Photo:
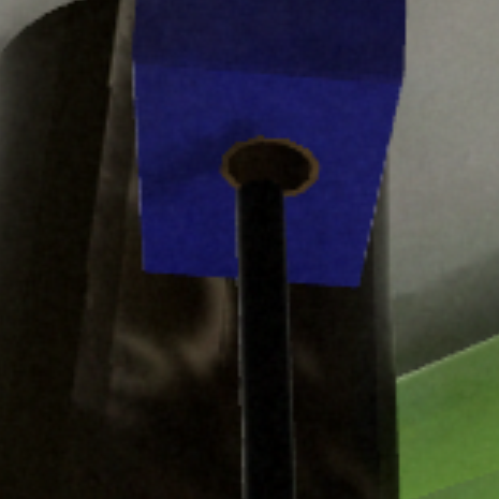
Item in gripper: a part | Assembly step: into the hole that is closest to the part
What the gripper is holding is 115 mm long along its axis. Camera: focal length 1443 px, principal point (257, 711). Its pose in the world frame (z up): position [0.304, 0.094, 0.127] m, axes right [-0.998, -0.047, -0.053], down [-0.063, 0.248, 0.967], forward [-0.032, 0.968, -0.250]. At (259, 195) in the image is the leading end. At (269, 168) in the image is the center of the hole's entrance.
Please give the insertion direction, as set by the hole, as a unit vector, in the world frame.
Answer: [0.00, 0.00, -1.00]
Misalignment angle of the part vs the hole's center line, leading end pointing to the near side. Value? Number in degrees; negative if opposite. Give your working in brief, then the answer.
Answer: Leading end at (259, 195)
20 mm back along its center line: (266, 398)
If it were straight, that would be at (247, 407)
The difference has a component of 9.2 px to the near side
At about 5.55 px/mm, that's 9.2 / 5.55 = 1.7 mm
Its back end leans asin(1.7 / 20) = 5° that way, so its leading end points to the far side
Final answer: -5
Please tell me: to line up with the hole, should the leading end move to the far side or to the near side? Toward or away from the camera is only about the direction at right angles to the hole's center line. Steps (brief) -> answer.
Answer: Leading end at (259, 195), hole at (269, 168)
Gap along the axis ≈ 6.9 mm
Pushed straight in, it lands at (263, 126)
Its miss has a component of 41.5 px to the near side
Scale that way ≈ 7.02 px/mm
Offset = 41.5 / 7.02 = 5.9 mm
Final answer: far side
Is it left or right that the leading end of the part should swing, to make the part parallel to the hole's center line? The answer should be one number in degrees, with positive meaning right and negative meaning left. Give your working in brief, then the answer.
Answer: Leading end at (259, 195)
20 mm back along its center line: (266, 398)
If it were straight, that would be at (247, 407)
The difference has a component of 18.8 px right
At about 12.16 px/mm, that's 18.8 / 12.16 = 1.5 mm
Its back end leans asin(1.5 / 20) = 4° that way, so its leading end points left
Final answer: +4
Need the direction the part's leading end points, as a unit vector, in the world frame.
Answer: [0.08, 0.08, -0.99]
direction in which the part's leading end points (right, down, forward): [-0.03, -0.94, 0.33]
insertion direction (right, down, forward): [0.05, -0.97, 0.25]
